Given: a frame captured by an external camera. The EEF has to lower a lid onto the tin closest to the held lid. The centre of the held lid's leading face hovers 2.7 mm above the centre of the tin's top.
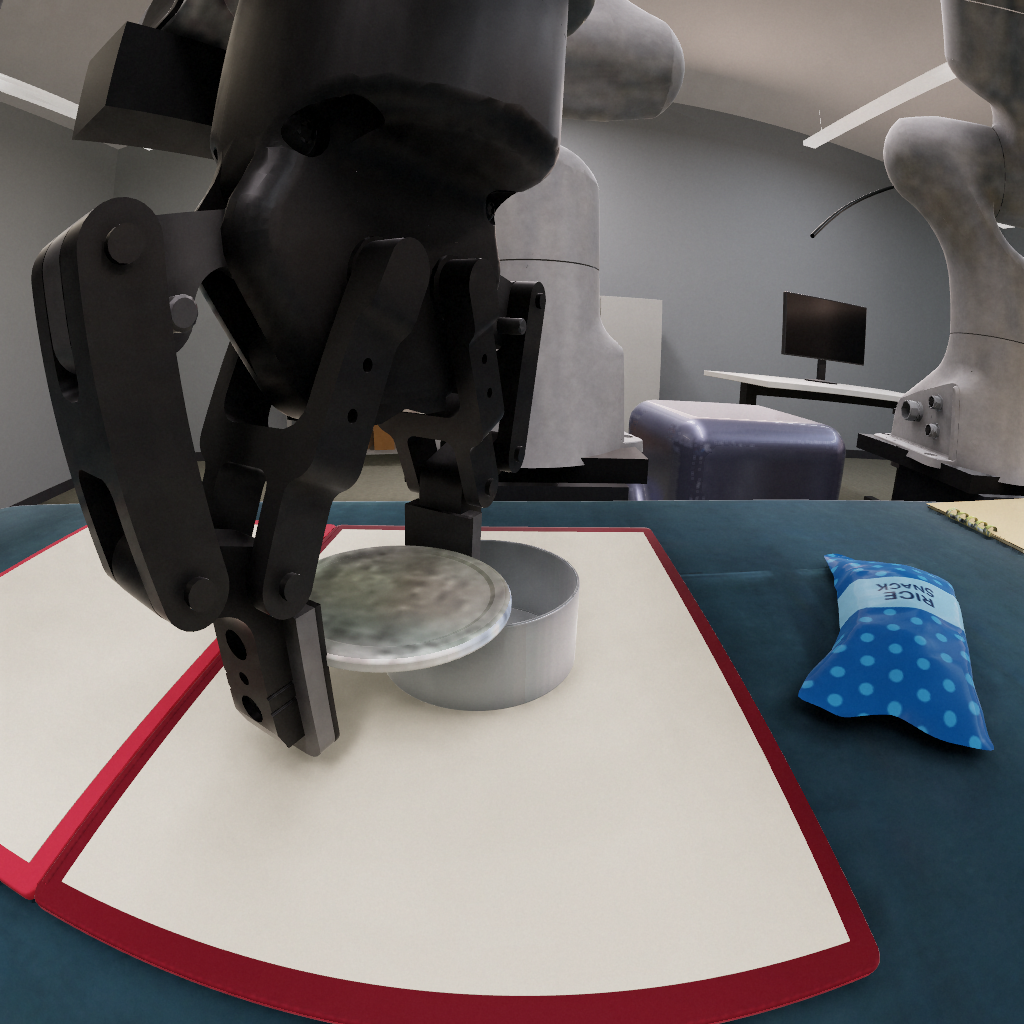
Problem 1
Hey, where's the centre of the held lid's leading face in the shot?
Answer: (390, 602)

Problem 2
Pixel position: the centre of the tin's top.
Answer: (476, 576)

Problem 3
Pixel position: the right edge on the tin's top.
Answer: (577, 569)

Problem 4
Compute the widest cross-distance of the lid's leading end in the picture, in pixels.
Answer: 239 px

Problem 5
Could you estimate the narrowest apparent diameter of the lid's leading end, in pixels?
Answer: 117 px

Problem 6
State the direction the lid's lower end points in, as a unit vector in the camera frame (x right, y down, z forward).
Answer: [-0.03, 0.95, 0.32]

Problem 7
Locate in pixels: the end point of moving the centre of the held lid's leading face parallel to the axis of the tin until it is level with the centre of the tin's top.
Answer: (391, 612)

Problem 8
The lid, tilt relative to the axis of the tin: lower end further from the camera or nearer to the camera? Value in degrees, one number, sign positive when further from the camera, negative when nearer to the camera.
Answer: +1

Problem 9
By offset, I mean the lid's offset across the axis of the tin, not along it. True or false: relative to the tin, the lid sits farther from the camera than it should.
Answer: False

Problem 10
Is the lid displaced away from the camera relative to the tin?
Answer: No

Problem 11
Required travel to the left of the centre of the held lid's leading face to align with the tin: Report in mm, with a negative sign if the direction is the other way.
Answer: -22.7

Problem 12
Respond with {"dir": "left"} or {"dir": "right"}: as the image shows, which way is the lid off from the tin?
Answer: {"dir": "left"}

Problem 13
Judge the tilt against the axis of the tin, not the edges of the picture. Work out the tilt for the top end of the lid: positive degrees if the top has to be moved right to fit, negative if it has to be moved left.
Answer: -2°

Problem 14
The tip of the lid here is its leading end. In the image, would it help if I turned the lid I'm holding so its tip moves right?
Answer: Yes
